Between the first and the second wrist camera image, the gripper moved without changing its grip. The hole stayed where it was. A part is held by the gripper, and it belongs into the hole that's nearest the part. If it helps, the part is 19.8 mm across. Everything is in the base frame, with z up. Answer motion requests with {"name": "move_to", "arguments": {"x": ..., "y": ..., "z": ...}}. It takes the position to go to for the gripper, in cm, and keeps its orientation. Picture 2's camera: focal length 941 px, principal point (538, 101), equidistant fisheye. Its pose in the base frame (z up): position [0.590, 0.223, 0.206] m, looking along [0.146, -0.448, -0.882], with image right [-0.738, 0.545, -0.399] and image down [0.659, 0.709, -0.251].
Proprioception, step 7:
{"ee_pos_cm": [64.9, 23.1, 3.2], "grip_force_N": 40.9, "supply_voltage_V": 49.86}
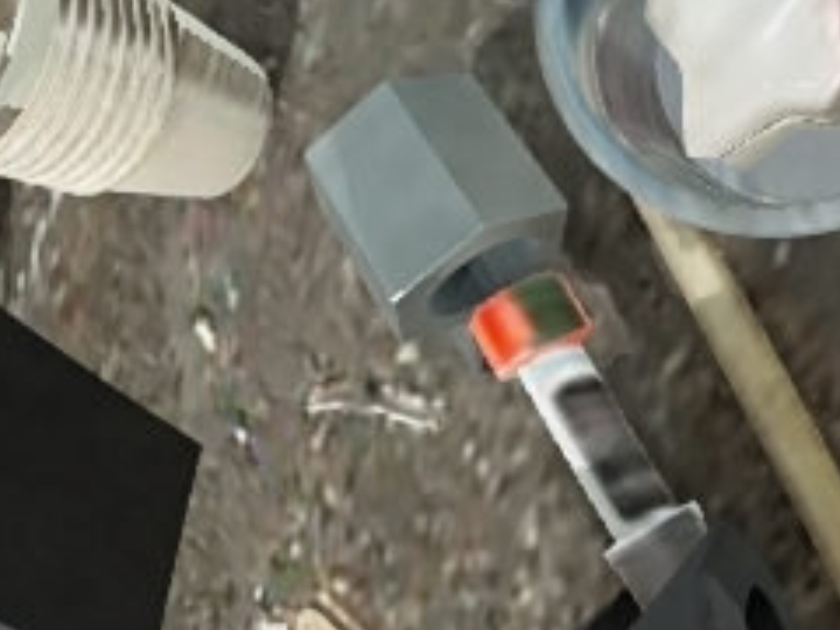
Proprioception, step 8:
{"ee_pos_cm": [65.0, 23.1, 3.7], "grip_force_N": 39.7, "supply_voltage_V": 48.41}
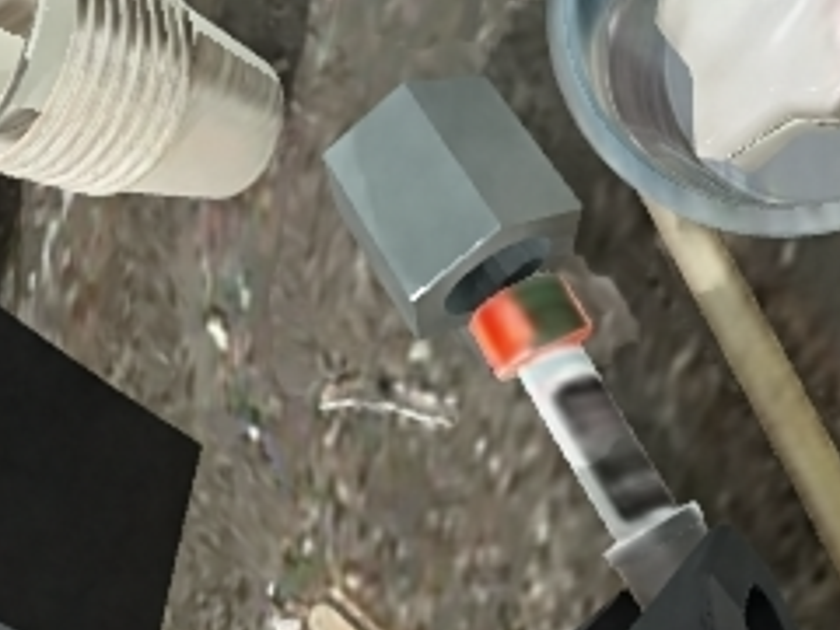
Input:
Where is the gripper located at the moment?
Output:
[65.0, 23.1, 3.7]

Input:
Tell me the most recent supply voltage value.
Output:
48.41 V

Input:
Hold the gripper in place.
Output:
{"name": "move_to", "arguments": {"x": 65.0, "y": 23.1, "z": 3.7}}
